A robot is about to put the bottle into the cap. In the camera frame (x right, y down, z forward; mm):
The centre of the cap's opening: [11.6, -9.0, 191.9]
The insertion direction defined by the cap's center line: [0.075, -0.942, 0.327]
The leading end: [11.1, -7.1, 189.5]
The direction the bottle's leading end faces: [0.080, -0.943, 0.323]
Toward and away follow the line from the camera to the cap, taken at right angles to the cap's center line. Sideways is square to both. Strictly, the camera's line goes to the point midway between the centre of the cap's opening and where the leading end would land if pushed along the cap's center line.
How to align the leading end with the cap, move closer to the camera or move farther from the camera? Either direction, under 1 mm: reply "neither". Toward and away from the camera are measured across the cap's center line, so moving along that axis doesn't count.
farther
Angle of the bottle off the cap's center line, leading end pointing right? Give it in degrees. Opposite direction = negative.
0
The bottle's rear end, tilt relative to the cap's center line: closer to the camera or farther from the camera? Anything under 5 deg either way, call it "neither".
neither
